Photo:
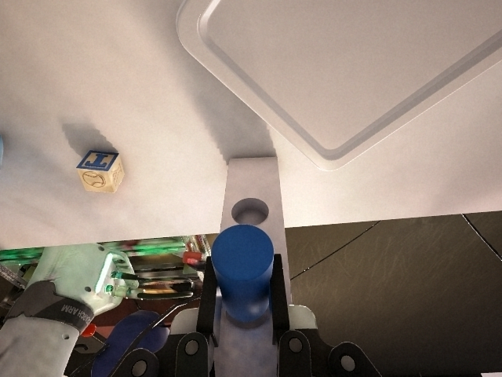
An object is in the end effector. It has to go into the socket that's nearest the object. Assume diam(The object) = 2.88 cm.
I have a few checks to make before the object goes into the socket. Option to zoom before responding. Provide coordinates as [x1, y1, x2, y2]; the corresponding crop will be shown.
[180, 230, 310, 360]
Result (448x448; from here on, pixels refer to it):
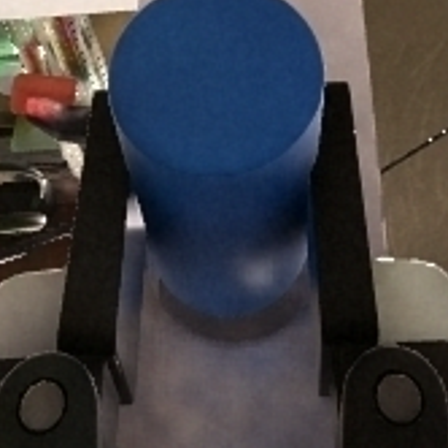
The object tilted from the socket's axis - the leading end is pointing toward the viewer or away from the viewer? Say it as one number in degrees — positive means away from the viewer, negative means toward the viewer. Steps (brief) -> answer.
Leading end at (229, 231)
50 mm back along its center line: (217, 94)
If it were straight, that would be at (204, 78)
The difference has a component of 17.6 px toward the viewer
At about 6.33 px/mm, that's 17.6 / 6.33 = 2.8 mm
Its tail end leans asin(2.8 / 50) = 3° that way, so its leading end points away from the viewer
Answer: 3
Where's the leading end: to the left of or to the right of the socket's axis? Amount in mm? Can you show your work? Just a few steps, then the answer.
Leading end at (229, 231), socket at (234, 247)
Gap along the axis ≈ 6.7 mm
Pushed straight in, it lands at (232, 247)
Its miss has a component of 2.4 px to the left
Scale that way ≈ 5.42 px/mm
Offset = 2.4 / 5.42 = 0.4 mm
Answer: 0.4 mm left
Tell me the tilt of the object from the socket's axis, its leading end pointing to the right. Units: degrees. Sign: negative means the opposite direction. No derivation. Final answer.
-2
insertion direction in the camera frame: [0.06, 0.73, 0.69]
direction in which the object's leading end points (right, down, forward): [0.02, 0.69, 0.72]
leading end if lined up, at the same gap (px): (232, 232)
